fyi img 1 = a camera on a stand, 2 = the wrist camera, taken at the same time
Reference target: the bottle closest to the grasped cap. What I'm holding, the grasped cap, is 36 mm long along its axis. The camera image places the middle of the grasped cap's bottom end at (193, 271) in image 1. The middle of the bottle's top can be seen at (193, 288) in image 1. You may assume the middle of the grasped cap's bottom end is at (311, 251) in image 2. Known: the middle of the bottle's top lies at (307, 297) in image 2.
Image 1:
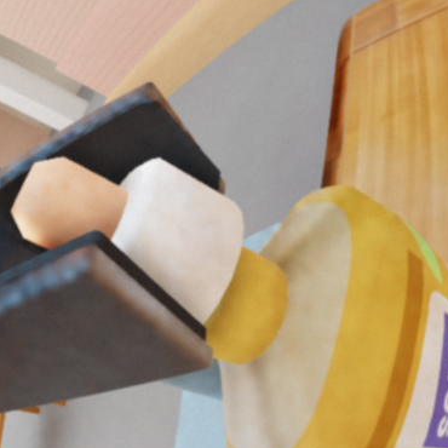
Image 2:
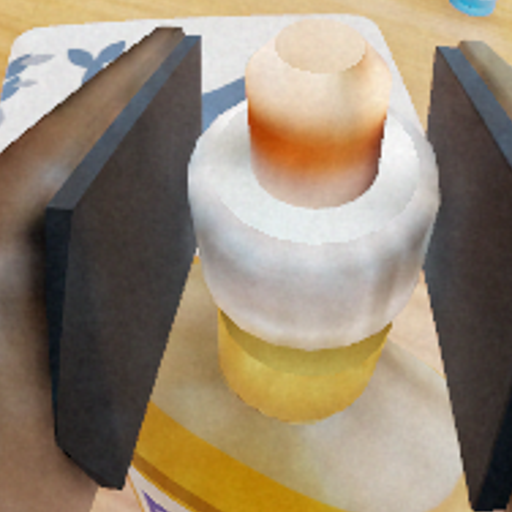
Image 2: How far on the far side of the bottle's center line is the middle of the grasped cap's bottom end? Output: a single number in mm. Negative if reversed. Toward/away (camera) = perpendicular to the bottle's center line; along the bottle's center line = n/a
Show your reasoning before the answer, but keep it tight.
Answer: Image 2: leading end at (311, 251), bottle at (307, 297)
Image 1: leading end at (193, 271), bottle at (193, 288)
Let g be the gap along the axis, d the offset away from image 2's camera, and s the offset to the right in image 2
s ≈ -0.6 mm
In image 2 it looks 6.4 mm out along the axis: 0.56 g + 0.83 d = 6.4
In image 1 it looks 1.3 mm out along the axis: 0.87 g - 0.41 d - 0.25 s = 1.3
Solving: g = 3.8 mm, d = 5.2 mm
=> 5.2
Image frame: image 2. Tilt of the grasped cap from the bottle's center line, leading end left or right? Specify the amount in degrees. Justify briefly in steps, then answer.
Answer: Leading end at (311, 251)
30 mm back along its center line: (318, 89)
If it were straight, that would be at (340, 84)
The difference has a component of 21.1 px left
At about 9.27 px/mm, that's 21.1 / 9.27 = 2.3 mm
Its tail end leans asin(2.3 / 30) = 4° that way, so its leading end points right
=> right, 4 degrees
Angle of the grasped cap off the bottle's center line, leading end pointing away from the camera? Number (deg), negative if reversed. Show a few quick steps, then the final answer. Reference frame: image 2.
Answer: If it were straight, the grasped cap would be seen about 38° from end-on
It's seen about 35° from end-on
Its tail end leans 38 - 35 = 3° closer to the camera, so its leading end points farther from the camera
=> 3
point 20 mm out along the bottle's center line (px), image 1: (108, 252)
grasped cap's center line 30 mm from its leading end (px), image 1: (53, 202)
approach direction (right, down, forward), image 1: [0.74, 0.33, 0.59]
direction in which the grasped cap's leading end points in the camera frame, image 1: [0.76, 0.38, 0.52]
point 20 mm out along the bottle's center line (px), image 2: (324, 203)
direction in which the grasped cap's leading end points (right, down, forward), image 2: [-0.02, 0.62, 0.79]
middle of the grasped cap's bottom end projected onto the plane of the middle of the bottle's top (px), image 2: (308, 267)
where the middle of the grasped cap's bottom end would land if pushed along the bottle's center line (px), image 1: (208, 277)
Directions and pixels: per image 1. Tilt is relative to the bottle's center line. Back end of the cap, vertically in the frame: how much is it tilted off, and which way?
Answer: 2°, up
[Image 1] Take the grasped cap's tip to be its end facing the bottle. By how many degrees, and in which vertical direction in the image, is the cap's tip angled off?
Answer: 2° down
